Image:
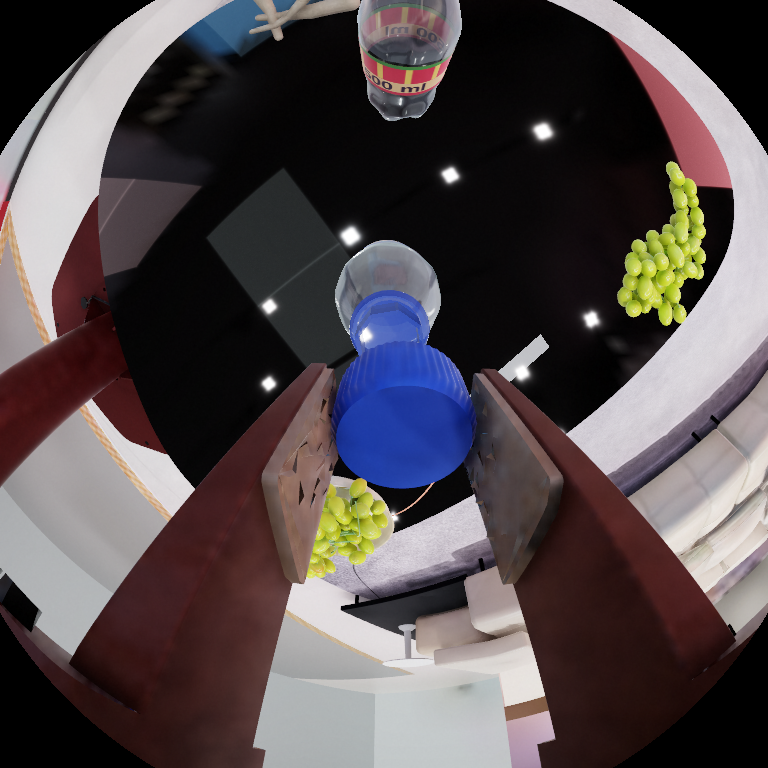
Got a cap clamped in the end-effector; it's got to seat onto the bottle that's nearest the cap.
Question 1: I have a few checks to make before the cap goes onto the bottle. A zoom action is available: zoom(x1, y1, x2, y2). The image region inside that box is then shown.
zoom(300, 250, 520, 470)
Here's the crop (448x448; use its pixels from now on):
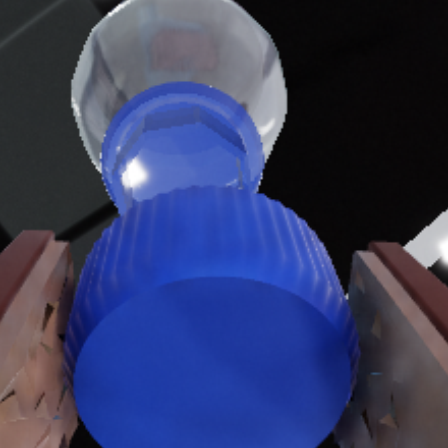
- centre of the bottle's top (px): [183, 192]
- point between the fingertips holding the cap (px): [208, 336]
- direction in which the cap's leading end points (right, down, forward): [0.01, -0.51, 0.86]
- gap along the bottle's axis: 37.2 mm
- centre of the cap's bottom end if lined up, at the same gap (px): [188, 304]
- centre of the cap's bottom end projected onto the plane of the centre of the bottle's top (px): [197, 192]
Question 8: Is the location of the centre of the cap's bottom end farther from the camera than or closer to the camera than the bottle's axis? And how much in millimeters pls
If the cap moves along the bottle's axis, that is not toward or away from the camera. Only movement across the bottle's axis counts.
farther, 0.2 mm
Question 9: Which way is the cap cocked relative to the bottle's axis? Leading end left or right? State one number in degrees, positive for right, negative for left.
1
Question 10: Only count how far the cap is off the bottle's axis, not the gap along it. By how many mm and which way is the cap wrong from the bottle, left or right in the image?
2.3 mm right
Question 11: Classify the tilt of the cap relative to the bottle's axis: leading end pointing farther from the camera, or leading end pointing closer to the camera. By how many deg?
closer, 3°
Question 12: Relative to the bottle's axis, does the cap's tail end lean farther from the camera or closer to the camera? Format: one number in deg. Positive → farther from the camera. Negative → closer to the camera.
3
